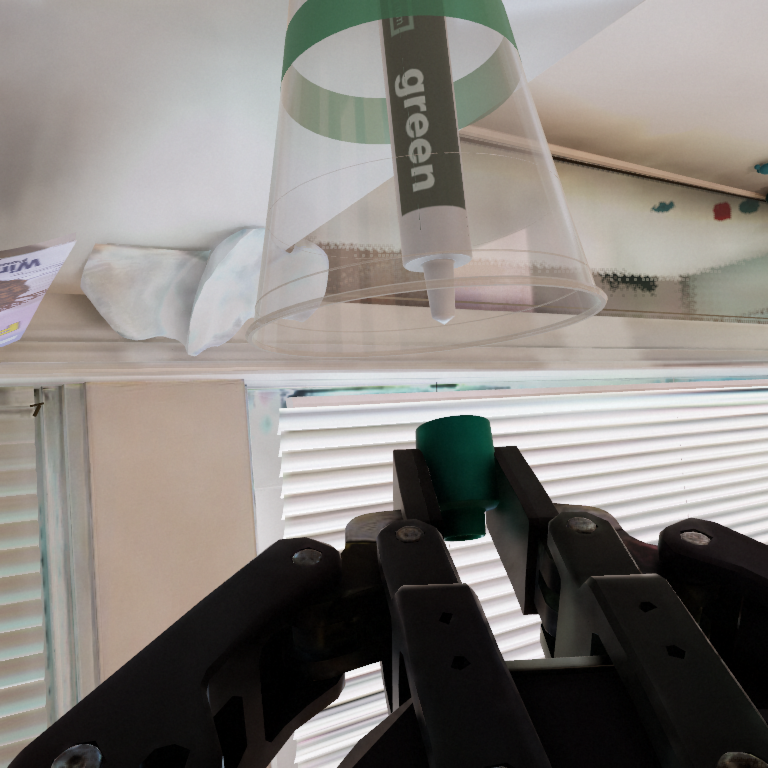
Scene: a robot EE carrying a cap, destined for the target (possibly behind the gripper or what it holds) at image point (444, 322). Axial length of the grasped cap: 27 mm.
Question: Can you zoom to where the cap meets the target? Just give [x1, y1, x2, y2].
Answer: [320, 240, 670, 590]
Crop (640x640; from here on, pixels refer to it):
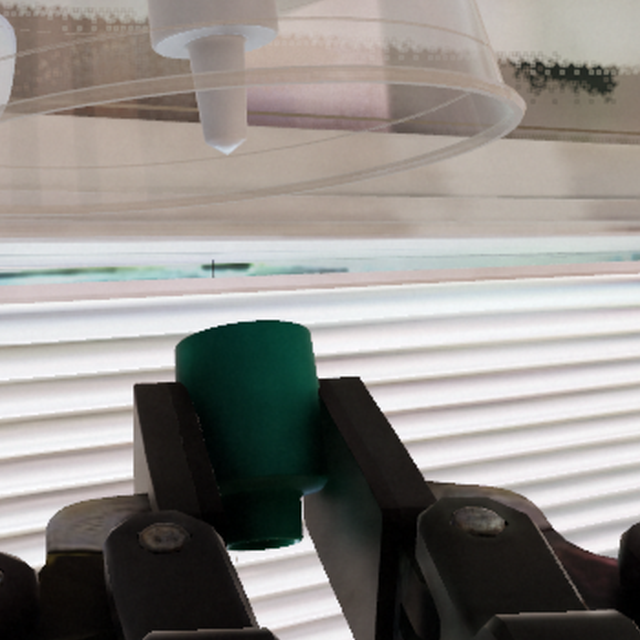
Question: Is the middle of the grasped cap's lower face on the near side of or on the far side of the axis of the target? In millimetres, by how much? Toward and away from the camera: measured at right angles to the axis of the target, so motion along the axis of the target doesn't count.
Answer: 5.4 mm to the near side
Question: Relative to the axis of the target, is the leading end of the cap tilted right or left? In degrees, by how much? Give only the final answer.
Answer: 0°
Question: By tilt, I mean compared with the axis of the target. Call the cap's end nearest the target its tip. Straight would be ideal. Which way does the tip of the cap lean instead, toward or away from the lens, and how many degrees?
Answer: Away from the lens, 16°
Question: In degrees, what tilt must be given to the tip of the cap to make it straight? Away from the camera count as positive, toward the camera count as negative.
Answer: -16°
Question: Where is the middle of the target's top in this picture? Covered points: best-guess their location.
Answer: (226, 150)
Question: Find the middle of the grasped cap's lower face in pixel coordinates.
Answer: (241, 338)
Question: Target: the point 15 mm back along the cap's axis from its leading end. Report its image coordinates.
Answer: (252, 449)
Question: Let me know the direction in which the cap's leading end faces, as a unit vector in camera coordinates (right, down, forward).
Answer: [-0.06, -0.93, 0.36]
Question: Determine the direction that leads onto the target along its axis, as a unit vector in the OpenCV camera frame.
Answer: [-0.09, -0.99, 0.10]
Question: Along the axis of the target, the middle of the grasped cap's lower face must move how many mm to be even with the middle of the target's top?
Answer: 26.4 mm
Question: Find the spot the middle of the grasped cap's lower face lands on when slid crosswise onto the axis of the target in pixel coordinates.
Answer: (246, 339)
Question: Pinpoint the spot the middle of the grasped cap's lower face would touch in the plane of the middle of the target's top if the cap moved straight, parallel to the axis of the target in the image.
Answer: (221, 144)
